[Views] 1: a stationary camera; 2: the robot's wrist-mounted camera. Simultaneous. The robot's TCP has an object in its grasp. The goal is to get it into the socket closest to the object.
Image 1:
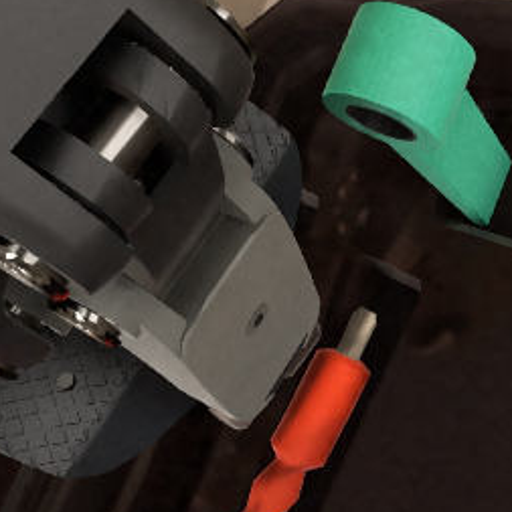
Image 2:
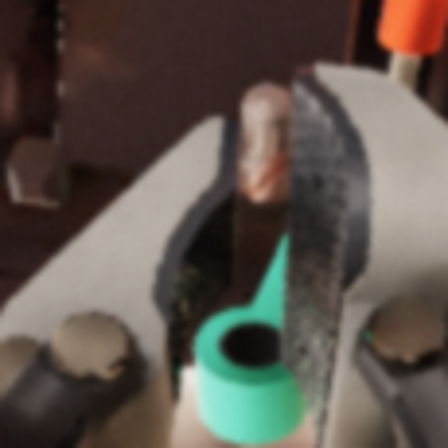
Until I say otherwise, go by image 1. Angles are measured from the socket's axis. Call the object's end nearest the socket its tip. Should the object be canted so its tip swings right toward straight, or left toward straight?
Left
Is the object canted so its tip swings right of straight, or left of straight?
Right
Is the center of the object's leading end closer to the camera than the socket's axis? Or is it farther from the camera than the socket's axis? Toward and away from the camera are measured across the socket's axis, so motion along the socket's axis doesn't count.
Farther
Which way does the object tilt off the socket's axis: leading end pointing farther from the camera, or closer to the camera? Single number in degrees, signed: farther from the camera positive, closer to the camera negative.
14
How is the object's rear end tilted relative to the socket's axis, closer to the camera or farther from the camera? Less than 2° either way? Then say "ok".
Closer
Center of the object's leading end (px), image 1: (301, 315)
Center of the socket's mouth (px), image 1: (381, 123)
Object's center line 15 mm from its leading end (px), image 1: (244, 391)
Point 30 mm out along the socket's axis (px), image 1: (311, 294)
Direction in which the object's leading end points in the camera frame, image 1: [0.52, -0.76, 0.39]
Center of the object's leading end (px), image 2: (266, 184)
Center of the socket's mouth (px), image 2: (253, 344)
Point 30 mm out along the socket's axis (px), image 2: (253, 209)
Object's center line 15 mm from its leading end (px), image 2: (267, 123)
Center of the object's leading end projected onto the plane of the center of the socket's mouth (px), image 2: (264, 338)
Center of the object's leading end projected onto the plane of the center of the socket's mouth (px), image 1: (378, 127)
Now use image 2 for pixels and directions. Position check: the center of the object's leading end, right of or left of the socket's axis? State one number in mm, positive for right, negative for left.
2.0
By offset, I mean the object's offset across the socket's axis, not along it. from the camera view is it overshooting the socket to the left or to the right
to the right
